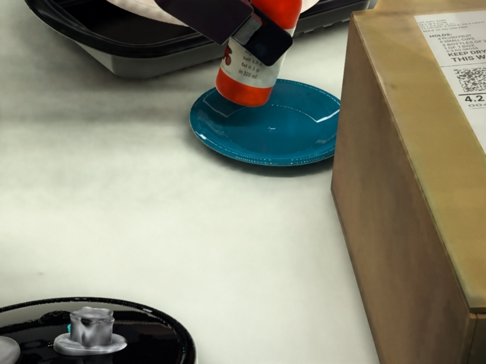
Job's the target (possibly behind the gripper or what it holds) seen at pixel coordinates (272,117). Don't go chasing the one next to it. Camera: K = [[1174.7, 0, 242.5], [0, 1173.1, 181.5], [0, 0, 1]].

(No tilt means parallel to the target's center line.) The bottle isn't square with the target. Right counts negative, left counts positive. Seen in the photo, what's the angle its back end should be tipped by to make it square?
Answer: 14°

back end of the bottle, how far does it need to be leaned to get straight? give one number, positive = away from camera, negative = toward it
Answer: -5°

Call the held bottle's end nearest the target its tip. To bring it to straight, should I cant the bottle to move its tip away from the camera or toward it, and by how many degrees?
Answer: Tip away from the camera, 5°

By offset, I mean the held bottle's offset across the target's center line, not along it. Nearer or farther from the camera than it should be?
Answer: farther

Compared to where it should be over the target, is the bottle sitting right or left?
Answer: left

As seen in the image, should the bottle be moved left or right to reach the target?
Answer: Right
